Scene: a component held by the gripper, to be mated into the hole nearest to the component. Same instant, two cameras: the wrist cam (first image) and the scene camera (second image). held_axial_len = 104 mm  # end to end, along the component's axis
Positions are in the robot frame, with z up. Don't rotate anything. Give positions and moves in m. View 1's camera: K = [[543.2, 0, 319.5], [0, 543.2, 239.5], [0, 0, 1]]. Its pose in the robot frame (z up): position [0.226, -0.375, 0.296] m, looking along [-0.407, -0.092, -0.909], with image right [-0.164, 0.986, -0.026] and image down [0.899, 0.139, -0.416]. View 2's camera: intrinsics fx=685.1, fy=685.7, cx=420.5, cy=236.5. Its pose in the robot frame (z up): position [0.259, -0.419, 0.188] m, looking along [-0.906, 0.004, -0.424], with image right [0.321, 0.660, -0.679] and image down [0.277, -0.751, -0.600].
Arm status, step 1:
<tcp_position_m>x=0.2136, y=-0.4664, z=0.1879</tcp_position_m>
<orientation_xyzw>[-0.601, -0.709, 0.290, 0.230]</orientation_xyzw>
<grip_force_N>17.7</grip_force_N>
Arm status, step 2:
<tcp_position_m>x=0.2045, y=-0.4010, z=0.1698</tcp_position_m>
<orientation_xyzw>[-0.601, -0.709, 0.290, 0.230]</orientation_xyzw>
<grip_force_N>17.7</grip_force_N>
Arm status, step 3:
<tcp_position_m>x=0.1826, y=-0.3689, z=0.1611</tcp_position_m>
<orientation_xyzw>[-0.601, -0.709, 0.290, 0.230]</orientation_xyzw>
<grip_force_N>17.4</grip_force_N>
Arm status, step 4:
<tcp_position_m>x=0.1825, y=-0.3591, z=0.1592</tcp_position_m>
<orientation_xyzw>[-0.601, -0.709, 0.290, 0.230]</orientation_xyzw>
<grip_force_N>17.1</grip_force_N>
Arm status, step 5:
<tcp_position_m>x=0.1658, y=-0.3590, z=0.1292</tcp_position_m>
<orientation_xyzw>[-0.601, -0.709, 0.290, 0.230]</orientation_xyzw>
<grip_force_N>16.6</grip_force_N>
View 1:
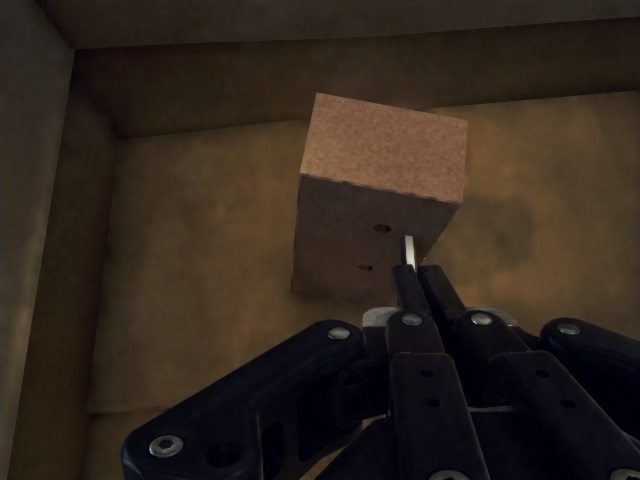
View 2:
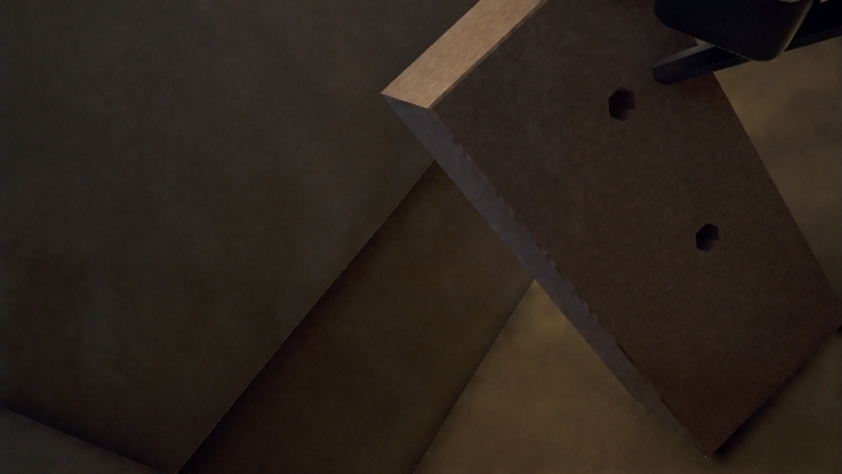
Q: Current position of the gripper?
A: x=0.1658, y=-0.3590, z=0.1292
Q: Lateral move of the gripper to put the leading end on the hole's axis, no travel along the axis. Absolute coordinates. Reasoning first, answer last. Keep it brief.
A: Now at x=0.1658, y=-0.3590, z=0.1292
Move by x=0.0000, y=-0.0094, z=0.0006
x: 0.1658 + 0.0000 = 0.1658
y: -0.3590 - 0.0094 = -0.3684
z: 0.1292 + 0.0006 = 0.1298
=> x=0.1658, y=-0.3684, z=0.1298
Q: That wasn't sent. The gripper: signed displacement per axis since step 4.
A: x=-0.0167, y=0.0001, z=-0.0300
